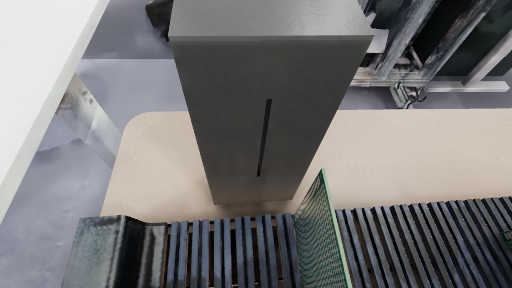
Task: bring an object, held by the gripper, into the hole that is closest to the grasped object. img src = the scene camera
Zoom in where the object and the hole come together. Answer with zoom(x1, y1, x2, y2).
zoom(170, 18, 440, 288)
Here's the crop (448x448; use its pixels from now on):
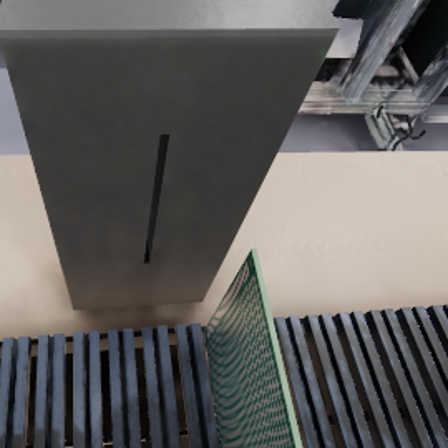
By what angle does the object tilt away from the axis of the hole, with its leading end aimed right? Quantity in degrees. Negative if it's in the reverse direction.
0.9
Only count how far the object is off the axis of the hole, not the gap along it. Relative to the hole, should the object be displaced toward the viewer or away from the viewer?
Toward the viewer
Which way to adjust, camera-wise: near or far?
Near.
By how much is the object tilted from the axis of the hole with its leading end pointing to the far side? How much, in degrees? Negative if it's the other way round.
0.5
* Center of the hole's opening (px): (153,213)
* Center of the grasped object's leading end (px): (224,298)
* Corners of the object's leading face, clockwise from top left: (251,248), (256,248), (207,329), (204,329)
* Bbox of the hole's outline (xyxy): [143, 134, 169, 263]
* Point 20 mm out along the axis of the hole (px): (159,266)
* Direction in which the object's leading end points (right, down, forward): [-0.06, -0.84, 0.53]
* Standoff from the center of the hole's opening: 23.6 mm
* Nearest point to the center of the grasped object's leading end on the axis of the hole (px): (160,277)
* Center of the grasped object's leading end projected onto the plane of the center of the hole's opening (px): (213,241)
